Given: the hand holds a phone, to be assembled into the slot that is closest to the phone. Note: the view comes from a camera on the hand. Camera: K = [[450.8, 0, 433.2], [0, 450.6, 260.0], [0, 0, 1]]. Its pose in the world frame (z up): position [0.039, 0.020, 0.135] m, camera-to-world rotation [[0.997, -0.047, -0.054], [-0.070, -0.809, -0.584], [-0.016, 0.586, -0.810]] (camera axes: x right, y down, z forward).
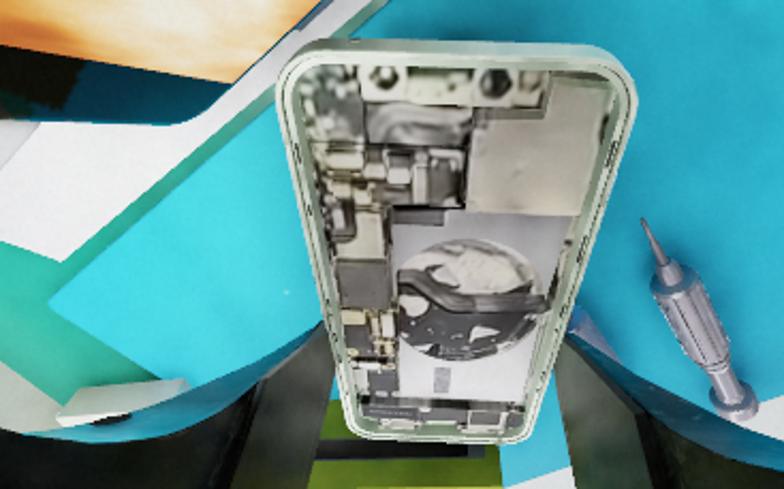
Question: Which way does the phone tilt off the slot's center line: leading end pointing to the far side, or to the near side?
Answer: far side

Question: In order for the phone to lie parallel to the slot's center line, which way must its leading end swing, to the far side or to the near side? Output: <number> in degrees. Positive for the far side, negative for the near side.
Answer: -7

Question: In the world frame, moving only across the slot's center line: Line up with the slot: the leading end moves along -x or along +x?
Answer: -x

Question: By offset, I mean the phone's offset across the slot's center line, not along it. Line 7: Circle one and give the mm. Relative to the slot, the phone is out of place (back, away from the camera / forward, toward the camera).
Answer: Forward, toward the camera, 6.1 mm

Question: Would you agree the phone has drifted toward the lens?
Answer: Yes

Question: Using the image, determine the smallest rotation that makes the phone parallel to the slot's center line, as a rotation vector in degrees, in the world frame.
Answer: [-6, 0, 5]

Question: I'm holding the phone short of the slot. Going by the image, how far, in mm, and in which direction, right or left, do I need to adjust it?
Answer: 23.6 mm, left

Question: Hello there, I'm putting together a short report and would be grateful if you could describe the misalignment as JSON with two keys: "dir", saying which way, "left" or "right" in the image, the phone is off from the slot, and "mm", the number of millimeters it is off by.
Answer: {"dir": "right", "mm": 23.6}

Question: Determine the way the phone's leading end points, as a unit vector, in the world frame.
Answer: [-0.09, -0.99, -0.10]

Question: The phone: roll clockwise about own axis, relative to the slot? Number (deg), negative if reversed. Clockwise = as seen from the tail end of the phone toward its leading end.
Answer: 1

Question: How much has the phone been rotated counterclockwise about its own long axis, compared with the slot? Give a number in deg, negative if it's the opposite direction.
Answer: -1

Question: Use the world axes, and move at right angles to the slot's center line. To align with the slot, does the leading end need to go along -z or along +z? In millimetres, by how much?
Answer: -z, 0.9 mm

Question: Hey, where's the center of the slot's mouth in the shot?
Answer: (381, 448)

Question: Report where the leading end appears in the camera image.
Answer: (437, 433)

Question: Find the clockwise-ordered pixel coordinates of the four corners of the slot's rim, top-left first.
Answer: (300, 441), (467, 437), (468, 456), (295, 459)

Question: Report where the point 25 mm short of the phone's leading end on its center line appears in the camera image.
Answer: (439, 400)

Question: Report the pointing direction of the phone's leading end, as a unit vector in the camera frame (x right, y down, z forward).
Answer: [-0.02, 0.75, 0.67]

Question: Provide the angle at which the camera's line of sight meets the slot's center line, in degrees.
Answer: 33 degrees

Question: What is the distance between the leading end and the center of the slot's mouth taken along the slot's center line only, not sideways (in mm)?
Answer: 11.0 mm

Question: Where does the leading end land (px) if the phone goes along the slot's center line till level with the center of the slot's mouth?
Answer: (439, 449)

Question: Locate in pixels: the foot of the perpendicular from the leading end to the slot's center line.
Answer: (378, 433)

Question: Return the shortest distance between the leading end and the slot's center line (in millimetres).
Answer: 24.3 mm
